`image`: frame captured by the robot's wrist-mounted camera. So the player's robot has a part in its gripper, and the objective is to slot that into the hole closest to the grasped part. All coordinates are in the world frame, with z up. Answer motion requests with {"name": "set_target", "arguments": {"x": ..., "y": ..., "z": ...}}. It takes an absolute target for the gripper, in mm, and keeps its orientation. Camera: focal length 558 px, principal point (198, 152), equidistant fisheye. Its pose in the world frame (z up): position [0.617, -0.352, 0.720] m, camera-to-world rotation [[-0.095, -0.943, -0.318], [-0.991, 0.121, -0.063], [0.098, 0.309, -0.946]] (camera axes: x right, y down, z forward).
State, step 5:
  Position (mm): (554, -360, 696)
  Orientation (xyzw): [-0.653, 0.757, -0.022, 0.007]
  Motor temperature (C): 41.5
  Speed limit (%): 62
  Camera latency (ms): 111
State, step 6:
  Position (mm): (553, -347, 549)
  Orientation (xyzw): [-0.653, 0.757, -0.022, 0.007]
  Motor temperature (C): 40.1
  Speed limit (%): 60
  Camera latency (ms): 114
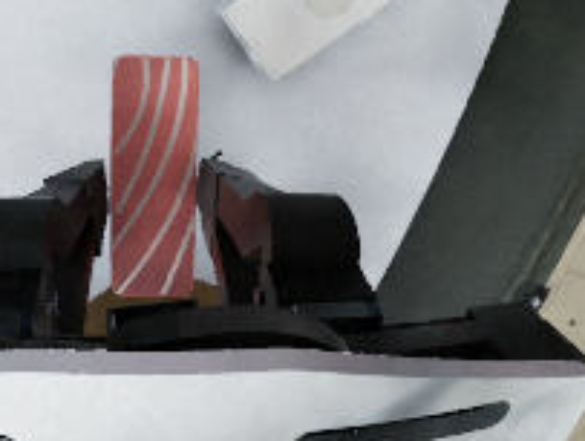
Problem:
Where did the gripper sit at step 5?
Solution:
(554, -360, 696)
